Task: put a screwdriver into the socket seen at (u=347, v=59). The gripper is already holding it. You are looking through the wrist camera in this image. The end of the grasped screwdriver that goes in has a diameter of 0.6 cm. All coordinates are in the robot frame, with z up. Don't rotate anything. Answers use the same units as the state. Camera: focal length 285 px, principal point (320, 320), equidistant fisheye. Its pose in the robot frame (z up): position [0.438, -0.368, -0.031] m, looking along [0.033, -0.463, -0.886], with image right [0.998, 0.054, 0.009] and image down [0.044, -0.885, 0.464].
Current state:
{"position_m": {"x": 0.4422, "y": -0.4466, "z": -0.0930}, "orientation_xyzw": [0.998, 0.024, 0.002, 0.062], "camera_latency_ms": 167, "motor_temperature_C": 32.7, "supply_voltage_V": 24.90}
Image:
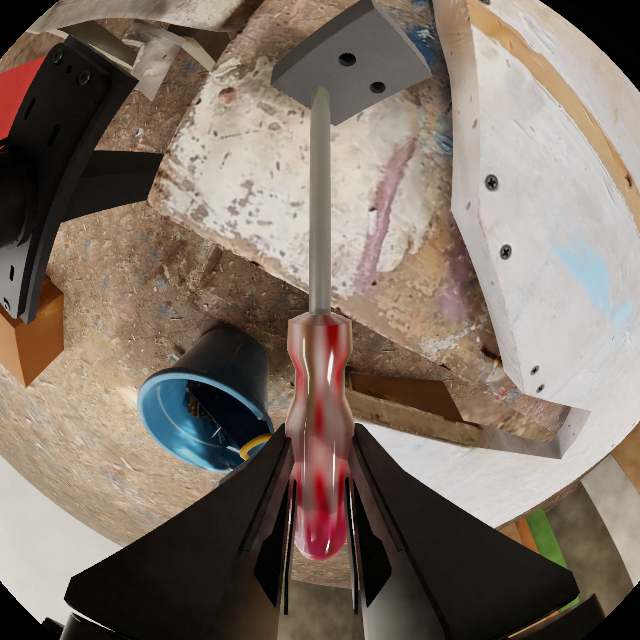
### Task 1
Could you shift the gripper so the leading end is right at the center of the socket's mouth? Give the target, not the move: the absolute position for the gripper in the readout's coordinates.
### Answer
{"x": 0.4510, "y": -0.4296, "z": -0.1051}
